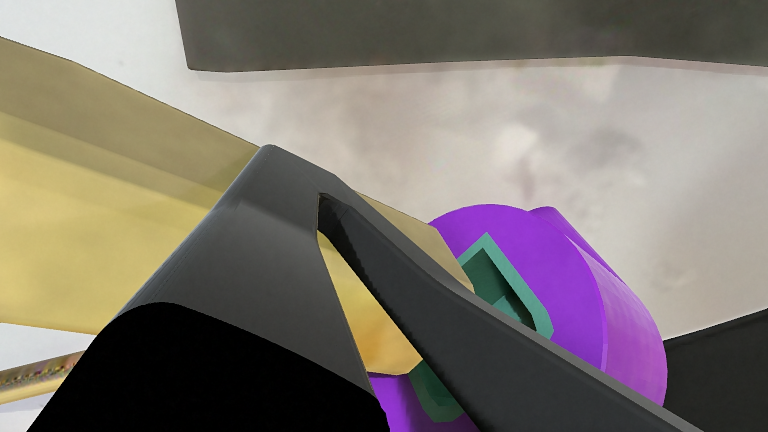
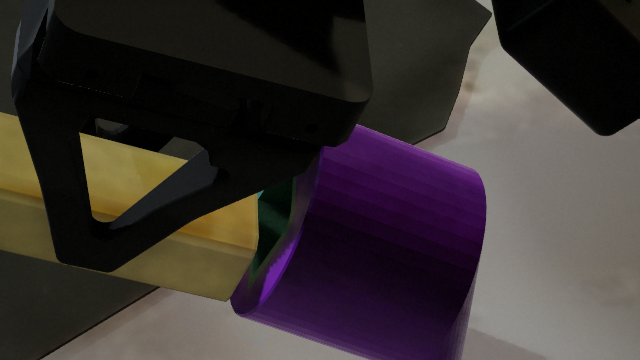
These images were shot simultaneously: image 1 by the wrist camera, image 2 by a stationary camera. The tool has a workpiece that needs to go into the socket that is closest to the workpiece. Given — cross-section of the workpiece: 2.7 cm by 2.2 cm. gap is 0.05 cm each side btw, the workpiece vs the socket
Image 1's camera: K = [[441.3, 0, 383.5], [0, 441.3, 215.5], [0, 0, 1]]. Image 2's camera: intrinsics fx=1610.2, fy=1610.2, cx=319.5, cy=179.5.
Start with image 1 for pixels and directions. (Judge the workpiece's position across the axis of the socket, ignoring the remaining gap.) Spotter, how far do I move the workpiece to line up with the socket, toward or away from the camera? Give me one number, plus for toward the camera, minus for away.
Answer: +9.2 mm

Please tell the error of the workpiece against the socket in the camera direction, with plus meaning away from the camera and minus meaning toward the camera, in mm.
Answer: +9.2 mm

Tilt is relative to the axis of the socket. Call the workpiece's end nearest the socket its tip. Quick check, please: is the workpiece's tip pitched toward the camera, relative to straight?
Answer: Yes

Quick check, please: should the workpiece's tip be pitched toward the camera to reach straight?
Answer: No

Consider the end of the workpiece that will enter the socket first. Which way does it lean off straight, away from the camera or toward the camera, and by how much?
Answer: Toward the camera, 5°

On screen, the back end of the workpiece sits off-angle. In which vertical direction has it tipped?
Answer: Down

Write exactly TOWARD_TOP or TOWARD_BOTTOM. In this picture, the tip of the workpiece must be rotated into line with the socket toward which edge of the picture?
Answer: TOWARD_BOTTOM

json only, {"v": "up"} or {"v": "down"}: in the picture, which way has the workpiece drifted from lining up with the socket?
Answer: {"v": "up"}
